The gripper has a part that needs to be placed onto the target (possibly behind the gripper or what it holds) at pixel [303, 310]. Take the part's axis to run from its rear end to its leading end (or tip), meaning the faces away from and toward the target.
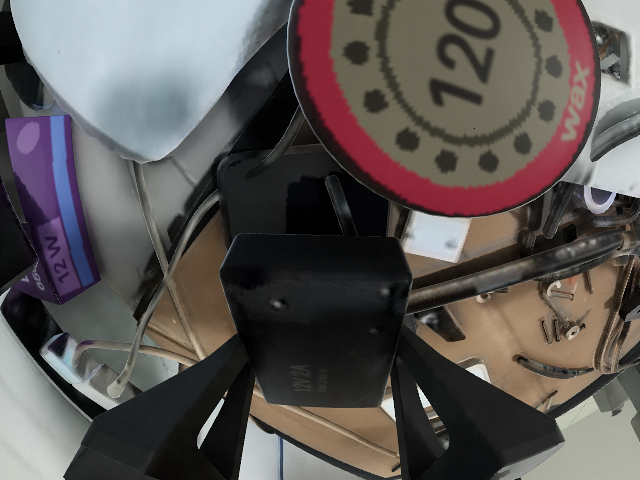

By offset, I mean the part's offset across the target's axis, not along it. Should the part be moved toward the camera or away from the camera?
away from the camera
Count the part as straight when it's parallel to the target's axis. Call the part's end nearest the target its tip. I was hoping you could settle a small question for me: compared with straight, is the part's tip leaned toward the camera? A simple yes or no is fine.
Yes
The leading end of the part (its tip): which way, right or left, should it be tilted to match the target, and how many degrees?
Right, 7.9°
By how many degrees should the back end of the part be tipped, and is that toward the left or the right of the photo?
7.9°, toward the left.
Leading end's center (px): [324, 326]
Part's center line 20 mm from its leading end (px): [324, 367]
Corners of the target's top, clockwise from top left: [210, 153], [393, 150], [365, 401], [256, 389]
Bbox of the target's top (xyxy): [210, 150, 393, 401]
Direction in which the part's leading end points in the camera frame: [0.02, -0.56, 0.83]
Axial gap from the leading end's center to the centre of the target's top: 22.6 mm
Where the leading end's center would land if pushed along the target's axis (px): [330, 295]
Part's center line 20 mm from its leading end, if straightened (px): [318, 361]
